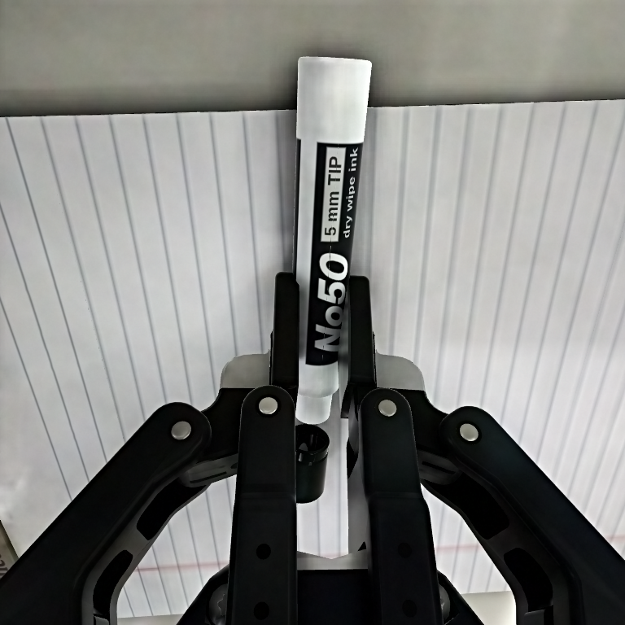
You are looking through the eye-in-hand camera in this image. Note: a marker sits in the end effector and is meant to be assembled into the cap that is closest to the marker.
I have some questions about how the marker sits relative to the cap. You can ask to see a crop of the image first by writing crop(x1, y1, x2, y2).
crop(170, 300, 370, 500)
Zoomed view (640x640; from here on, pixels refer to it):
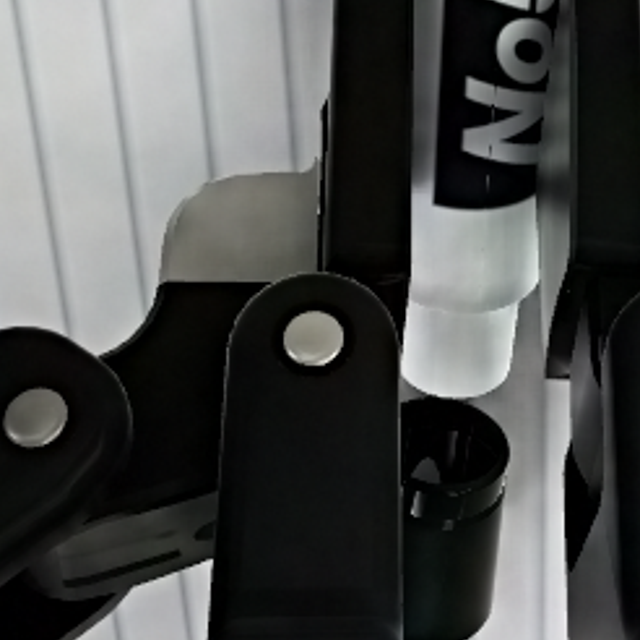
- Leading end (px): (453, 360)
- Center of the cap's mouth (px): (440, 441)
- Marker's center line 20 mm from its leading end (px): (464, 201)
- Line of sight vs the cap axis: 49°
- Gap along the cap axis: 0.0109 m
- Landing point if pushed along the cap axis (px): (441, 439)

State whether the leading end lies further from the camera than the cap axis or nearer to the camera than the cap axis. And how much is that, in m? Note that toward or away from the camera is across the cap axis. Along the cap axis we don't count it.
0.0004 m further
